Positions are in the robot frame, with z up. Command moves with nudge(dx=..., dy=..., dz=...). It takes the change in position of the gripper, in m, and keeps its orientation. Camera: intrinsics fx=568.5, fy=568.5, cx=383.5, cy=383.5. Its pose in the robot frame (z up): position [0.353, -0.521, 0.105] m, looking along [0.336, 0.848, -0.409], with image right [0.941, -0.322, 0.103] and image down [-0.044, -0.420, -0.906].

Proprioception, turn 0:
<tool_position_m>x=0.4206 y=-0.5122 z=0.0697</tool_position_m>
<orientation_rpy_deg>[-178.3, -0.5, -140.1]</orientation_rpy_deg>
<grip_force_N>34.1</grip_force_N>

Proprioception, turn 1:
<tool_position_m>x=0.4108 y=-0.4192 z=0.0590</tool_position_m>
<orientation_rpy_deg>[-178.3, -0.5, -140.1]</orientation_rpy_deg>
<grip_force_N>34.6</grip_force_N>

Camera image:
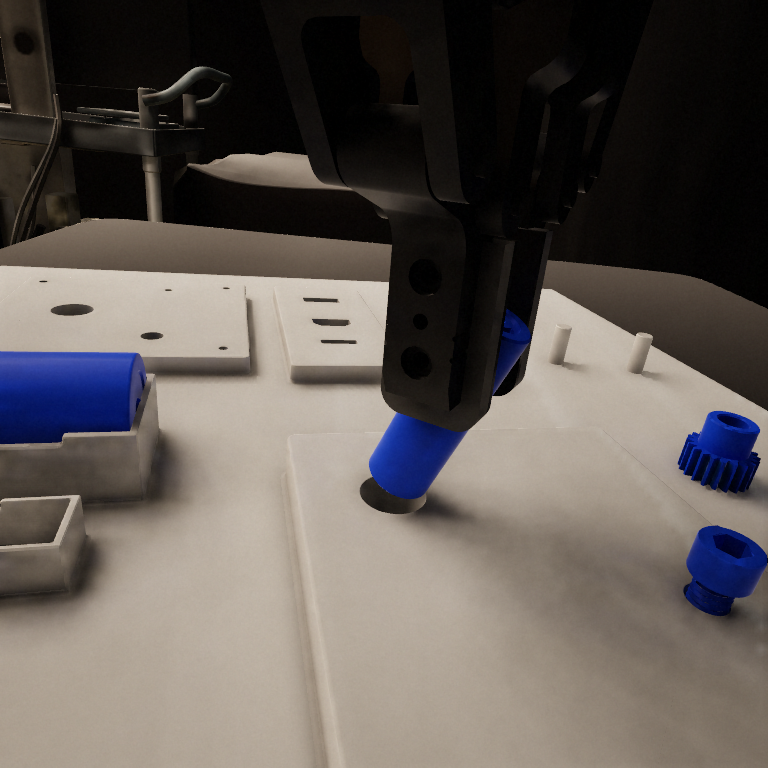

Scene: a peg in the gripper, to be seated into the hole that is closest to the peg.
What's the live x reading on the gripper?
0.4108 m

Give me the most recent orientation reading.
[-178.3, -0.5, -140.1]
